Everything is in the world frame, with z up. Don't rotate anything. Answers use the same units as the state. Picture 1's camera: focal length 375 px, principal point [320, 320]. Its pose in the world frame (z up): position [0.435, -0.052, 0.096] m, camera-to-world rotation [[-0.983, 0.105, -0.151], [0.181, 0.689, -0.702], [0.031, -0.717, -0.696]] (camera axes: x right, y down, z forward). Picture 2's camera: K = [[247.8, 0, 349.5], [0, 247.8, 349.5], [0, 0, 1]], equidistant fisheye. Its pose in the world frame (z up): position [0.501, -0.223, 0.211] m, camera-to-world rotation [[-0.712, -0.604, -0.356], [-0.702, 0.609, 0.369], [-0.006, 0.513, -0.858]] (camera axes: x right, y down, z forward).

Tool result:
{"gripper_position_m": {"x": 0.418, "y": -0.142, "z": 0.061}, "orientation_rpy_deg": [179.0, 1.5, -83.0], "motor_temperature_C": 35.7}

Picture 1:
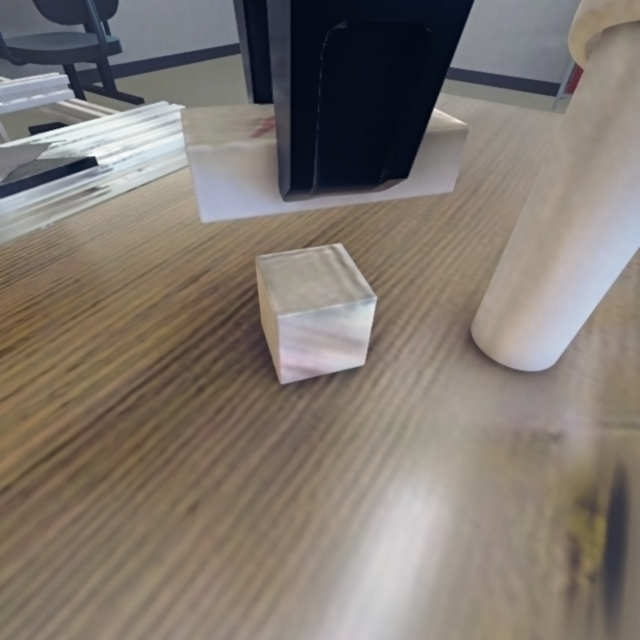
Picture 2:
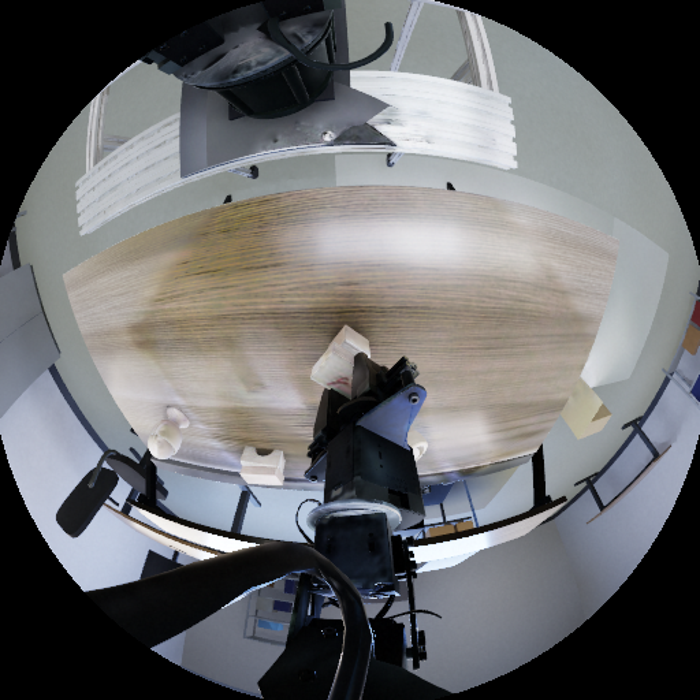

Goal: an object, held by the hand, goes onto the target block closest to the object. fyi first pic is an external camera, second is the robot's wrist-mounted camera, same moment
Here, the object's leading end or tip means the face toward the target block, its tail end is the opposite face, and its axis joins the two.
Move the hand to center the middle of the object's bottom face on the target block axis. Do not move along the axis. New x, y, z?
{"x": 0.420, "y": -0.137, "z": 0.061}
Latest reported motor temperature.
35.7 C
